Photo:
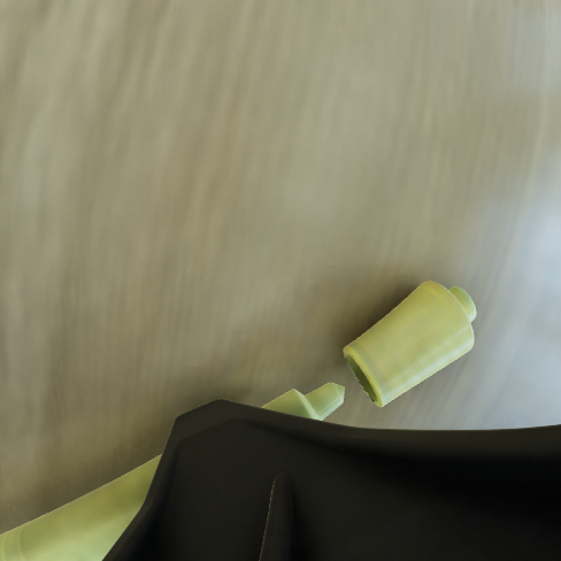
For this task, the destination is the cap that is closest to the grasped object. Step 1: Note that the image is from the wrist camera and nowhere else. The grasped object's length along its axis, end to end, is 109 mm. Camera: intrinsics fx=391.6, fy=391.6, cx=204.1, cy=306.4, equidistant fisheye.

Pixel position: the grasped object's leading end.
[344, 386]
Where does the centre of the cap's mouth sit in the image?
[361, 378]
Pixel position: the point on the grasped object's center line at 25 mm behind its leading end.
[243, 451]
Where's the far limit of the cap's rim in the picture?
[358, 380]
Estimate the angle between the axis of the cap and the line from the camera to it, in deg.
82°
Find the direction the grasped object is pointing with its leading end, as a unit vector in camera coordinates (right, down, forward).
[0.83, -0.56, -0.08]
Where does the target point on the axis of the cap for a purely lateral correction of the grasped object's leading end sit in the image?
[344, 389]
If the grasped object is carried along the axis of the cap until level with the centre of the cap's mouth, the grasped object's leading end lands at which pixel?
[362, 374]
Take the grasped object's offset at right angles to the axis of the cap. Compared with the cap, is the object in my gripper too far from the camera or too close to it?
It's too close to the camera.
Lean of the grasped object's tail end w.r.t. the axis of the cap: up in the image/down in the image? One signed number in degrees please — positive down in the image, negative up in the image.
1
